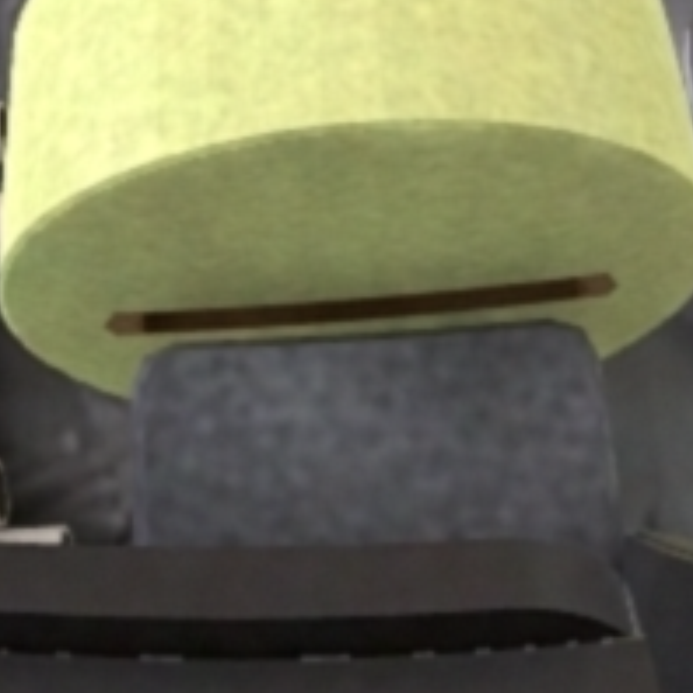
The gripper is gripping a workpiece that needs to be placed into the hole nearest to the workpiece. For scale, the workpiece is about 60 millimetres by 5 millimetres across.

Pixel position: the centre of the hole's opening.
(362, 309)
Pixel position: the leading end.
(363, 332)
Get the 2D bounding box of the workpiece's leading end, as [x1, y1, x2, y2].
[150, 312, 574, 345]
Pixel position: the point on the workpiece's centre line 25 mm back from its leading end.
(379, 521)
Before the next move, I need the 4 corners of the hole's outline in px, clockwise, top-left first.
(130, 313), (593, 275), (586, 296), (138, 333)
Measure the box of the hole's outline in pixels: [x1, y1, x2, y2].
[130, 275, 593, 333]
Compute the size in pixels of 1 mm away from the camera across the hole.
2.9
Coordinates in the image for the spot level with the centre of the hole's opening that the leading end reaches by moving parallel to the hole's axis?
(360, 291)
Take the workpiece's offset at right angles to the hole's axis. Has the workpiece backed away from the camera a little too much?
No
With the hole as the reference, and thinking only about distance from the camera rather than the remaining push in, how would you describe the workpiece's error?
Closer to the camera than the target
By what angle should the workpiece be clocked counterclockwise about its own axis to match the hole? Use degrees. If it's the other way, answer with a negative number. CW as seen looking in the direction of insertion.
1
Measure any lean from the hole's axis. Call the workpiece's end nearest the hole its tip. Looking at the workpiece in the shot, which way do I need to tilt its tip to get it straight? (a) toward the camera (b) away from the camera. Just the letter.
b
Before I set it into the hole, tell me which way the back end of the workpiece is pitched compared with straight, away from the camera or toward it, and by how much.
Away from the camera by 5°
